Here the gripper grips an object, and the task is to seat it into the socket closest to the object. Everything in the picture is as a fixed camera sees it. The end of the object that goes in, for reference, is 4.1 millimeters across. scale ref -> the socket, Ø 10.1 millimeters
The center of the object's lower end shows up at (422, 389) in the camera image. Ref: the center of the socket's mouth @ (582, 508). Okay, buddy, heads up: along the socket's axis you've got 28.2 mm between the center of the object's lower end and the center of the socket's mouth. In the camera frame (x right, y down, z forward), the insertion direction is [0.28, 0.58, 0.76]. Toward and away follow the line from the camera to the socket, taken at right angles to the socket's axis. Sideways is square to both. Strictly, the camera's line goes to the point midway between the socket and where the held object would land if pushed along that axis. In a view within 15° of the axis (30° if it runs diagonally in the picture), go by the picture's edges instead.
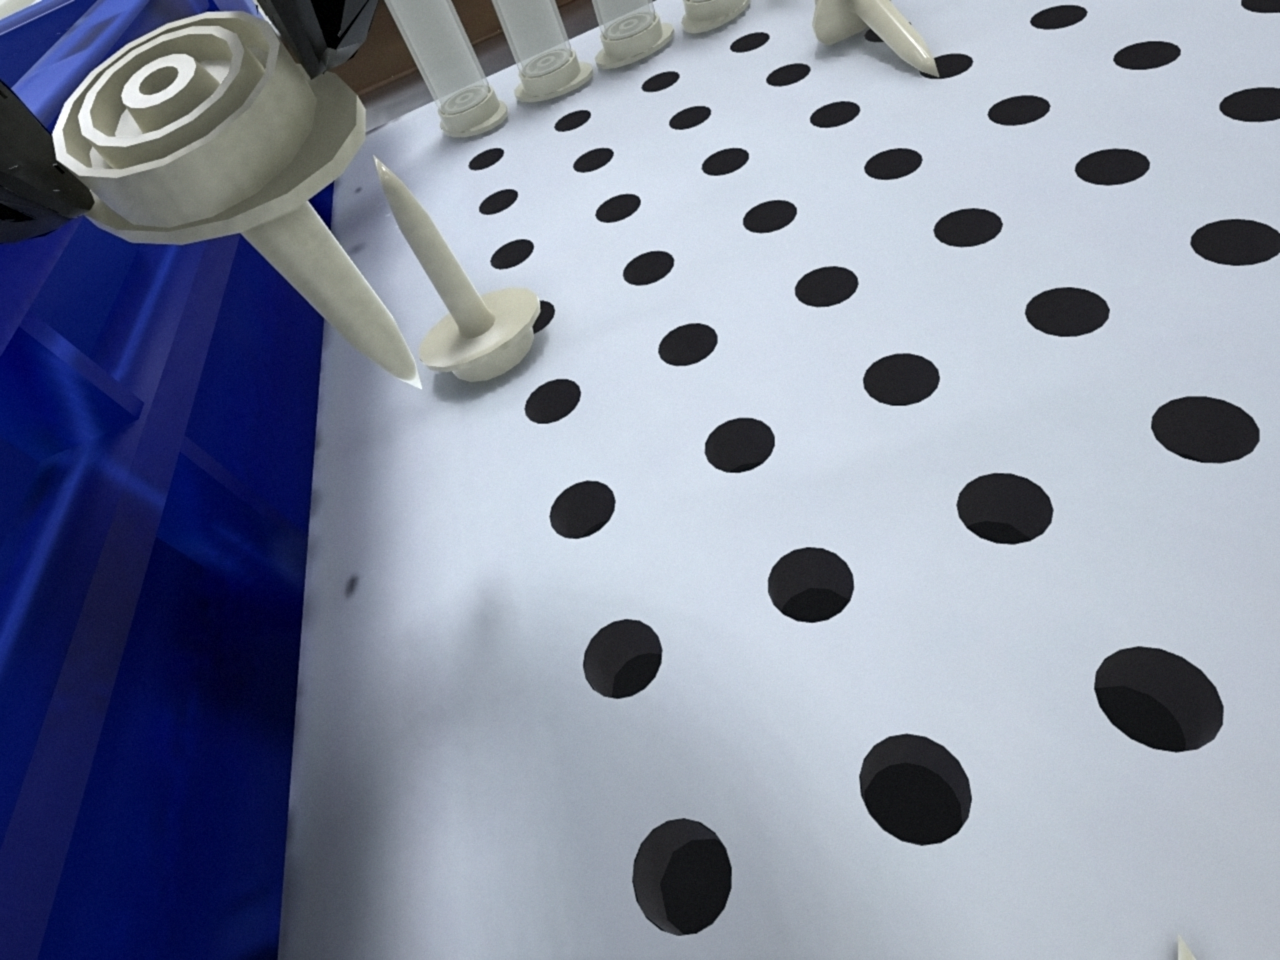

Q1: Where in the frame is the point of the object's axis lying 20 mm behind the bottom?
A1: (321, 271)
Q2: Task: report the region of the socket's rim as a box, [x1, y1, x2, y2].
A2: [549, 480, 615, 539]
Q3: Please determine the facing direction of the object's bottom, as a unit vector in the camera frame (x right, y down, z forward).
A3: [0.18, 0.43, 0.89]
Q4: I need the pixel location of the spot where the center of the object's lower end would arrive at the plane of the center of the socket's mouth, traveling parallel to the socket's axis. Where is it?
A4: (521, 519)
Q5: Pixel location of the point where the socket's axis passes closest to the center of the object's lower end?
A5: (496, 372)
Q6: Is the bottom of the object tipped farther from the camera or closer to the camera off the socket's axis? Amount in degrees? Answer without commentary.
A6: 13° farther
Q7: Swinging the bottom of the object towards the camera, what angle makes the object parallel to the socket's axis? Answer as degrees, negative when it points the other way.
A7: 13
